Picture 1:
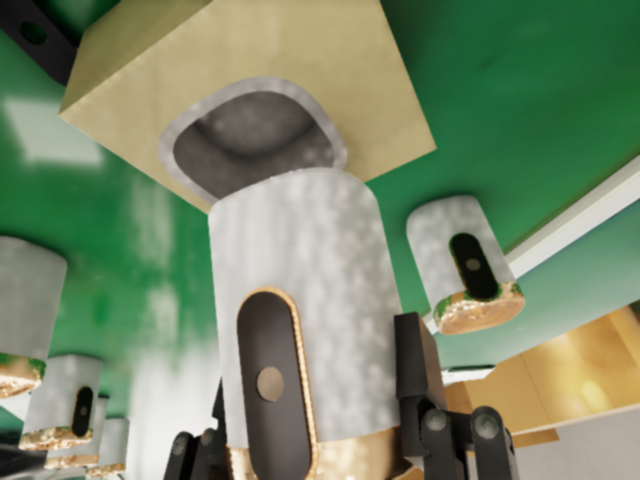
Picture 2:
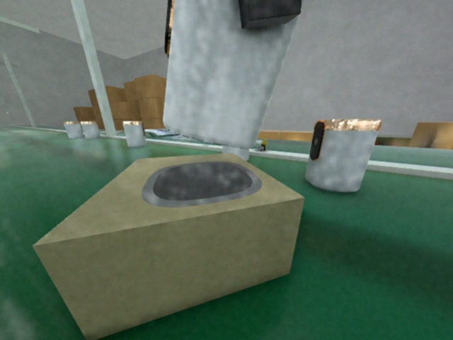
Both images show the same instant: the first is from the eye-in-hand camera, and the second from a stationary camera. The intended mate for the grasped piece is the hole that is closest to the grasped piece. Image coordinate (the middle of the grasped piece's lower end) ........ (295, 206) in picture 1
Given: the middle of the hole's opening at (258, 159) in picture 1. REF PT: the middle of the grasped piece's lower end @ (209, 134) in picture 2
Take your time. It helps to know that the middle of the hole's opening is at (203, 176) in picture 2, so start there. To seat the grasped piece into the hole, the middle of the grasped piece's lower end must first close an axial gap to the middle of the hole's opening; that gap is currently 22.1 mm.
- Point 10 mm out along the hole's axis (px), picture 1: (260, 181)
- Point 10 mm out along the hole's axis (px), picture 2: (202, 158)
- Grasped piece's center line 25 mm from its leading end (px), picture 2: (219, 86)
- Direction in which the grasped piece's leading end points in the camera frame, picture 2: [-0.26, 0.90, 0.35]
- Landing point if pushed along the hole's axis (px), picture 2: (210, 170)
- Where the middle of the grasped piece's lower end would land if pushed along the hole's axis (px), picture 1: (288, 157)
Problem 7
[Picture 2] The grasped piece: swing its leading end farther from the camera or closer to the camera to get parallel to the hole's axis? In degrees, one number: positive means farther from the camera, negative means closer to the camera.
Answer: -5
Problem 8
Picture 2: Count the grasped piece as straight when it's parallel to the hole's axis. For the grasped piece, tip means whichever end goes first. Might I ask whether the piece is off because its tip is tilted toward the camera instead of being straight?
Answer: No
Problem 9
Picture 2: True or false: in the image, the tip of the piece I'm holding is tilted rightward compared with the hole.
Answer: False
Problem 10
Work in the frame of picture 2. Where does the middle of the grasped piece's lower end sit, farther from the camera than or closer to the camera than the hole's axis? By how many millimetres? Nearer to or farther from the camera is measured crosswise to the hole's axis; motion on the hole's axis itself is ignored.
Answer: 9.7 mm farther
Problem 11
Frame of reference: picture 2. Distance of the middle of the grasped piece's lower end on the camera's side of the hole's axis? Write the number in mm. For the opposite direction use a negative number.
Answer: -9.7
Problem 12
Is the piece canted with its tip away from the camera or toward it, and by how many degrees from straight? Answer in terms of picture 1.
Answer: Tip toward the camera, 15°
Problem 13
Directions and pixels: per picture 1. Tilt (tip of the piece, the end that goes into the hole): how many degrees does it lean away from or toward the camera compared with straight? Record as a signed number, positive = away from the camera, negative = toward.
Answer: -15°
